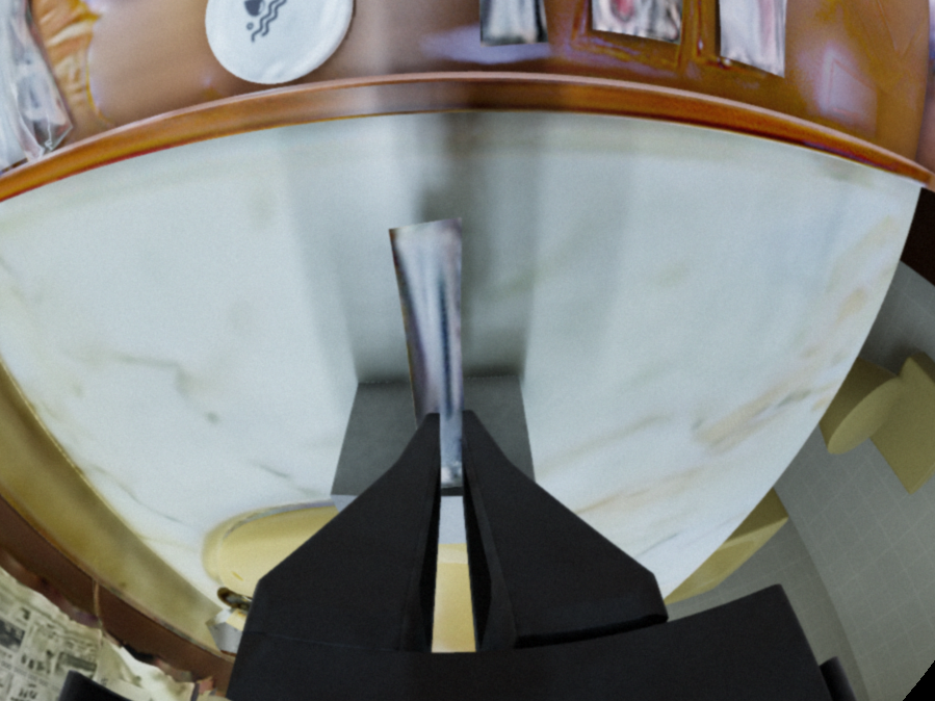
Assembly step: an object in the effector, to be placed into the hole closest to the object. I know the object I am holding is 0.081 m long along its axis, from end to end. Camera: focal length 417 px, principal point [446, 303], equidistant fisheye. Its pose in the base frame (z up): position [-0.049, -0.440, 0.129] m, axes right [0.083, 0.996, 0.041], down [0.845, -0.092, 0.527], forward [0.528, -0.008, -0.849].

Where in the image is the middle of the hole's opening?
[447, 481]

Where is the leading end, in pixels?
[447, 488]

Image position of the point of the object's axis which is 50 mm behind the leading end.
[434, 344]

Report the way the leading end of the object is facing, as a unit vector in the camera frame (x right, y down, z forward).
[0.06, 0.94, 0.33]

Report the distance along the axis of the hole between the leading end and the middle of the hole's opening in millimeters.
3.0 mm

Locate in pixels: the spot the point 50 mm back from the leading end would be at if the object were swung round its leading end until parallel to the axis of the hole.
[429, 369]

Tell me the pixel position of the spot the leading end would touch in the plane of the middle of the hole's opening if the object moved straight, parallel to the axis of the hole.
[447, 493]

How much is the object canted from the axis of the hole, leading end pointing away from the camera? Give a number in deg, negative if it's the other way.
-12

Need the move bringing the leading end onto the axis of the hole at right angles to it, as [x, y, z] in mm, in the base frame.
[0.0, 0.1, -4.7]

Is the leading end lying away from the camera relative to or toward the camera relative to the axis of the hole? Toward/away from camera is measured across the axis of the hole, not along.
toward

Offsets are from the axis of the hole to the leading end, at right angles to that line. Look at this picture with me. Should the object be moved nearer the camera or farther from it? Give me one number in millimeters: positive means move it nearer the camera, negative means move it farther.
-4.6 mm

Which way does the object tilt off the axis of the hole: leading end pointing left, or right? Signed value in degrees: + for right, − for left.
-2

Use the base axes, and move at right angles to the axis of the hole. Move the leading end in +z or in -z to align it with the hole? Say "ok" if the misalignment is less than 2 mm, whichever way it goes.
-z
